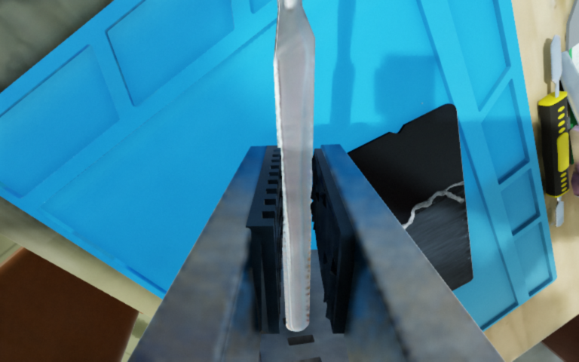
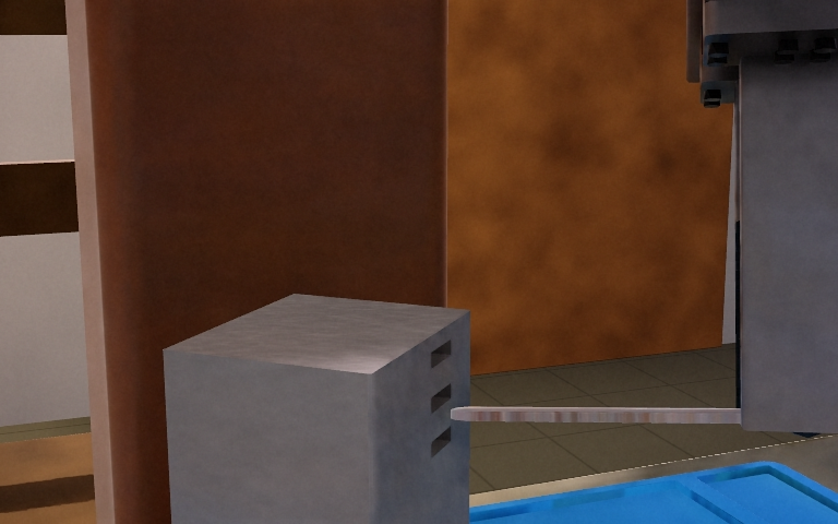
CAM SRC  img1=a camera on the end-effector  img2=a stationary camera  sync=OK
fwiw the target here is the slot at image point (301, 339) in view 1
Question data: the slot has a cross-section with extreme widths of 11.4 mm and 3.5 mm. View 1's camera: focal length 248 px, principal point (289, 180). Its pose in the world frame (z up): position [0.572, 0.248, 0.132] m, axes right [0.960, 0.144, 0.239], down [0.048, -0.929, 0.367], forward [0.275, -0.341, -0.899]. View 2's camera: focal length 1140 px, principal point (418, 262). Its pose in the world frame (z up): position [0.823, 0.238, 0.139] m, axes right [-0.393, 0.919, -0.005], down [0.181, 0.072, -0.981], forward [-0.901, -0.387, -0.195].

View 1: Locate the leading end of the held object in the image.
(296, 329)
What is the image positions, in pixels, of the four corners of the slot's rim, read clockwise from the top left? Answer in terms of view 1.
(287, 337), (312, 334), (315, 342), (289, 345)
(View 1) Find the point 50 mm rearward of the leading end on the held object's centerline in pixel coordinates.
(295, 237)
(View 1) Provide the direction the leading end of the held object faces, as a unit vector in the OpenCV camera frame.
[0.02, 0.90, 0.44]
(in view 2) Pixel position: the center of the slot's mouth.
(441, 398)
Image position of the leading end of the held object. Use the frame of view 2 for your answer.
(451, 413)
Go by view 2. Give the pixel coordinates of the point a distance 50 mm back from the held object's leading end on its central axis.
(693, 415)
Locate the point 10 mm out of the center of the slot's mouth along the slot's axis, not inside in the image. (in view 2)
(486, 403)
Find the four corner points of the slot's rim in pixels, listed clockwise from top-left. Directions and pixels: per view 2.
(431, 398), (451, 382), (451, 398), (431, 414)
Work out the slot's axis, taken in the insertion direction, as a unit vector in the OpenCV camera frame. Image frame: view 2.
[-0.92, -0.07, 0.38]
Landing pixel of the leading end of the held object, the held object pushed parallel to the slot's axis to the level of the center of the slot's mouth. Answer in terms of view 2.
(443, 412)
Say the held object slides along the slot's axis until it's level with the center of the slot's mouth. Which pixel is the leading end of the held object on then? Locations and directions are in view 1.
(296, 332)
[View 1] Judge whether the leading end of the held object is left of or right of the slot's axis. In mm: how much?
left, 2.7 mm
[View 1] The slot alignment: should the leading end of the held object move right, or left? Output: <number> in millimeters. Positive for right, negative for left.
2.7
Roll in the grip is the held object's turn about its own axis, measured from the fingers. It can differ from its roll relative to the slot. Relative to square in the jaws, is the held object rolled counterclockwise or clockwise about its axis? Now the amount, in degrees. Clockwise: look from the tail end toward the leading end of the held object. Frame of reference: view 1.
counterclockwise, 2 degrees
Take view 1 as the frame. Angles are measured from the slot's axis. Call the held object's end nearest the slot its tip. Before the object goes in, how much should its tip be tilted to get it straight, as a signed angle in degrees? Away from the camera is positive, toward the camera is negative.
-8°
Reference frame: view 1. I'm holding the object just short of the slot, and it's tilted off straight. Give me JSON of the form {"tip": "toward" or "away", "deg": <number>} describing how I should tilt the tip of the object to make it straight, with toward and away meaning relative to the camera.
{"tip": "toward", "deg": 8}
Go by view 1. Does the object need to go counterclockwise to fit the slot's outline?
Yes
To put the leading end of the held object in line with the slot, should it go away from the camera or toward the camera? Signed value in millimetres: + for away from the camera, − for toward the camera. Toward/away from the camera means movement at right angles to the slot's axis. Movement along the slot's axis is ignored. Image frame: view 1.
-2.6
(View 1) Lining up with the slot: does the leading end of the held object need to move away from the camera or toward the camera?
toward
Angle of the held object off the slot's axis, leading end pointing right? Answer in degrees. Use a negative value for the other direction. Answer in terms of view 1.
7
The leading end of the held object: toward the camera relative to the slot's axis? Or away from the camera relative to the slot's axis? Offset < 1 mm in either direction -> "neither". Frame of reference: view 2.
away
